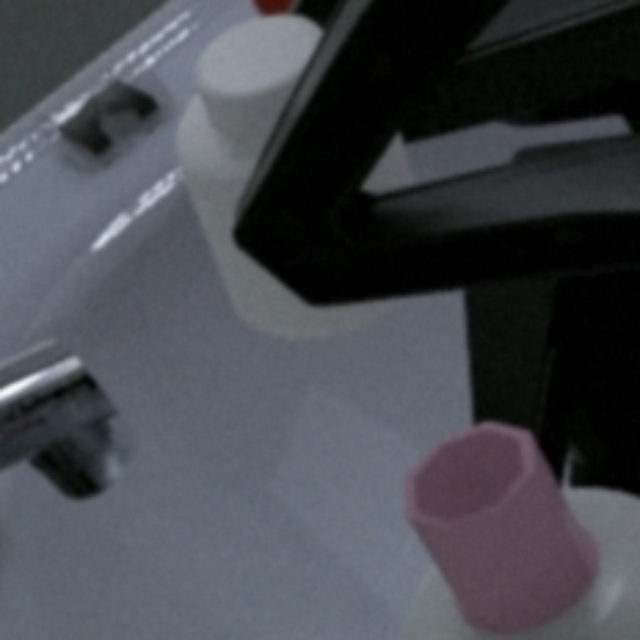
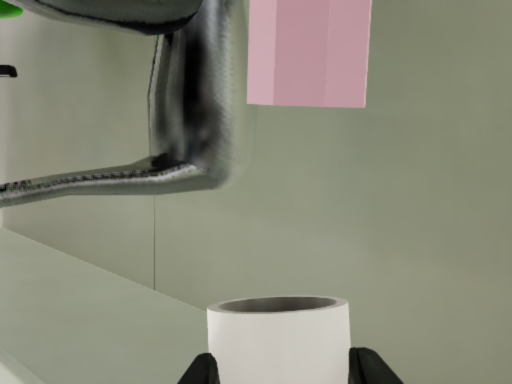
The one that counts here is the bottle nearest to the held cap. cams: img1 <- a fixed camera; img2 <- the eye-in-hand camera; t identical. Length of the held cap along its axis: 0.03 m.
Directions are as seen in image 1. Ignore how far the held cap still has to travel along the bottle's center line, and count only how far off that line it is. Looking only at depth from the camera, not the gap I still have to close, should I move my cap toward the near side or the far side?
Toward the near side.
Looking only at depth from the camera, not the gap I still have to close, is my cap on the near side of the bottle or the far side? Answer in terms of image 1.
It's on the far side.
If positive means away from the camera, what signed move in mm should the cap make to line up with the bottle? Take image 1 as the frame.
-4.9 mm
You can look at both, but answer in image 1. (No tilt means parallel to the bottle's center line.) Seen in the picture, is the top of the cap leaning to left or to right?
right
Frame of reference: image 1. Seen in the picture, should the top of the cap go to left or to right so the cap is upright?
left
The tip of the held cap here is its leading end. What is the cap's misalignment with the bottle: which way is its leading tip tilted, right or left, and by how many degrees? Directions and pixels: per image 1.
Left, 9 degrees
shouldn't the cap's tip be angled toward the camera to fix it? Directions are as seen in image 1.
yes
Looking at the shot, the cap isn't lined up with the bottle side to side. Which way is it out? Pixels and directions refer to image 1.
Left
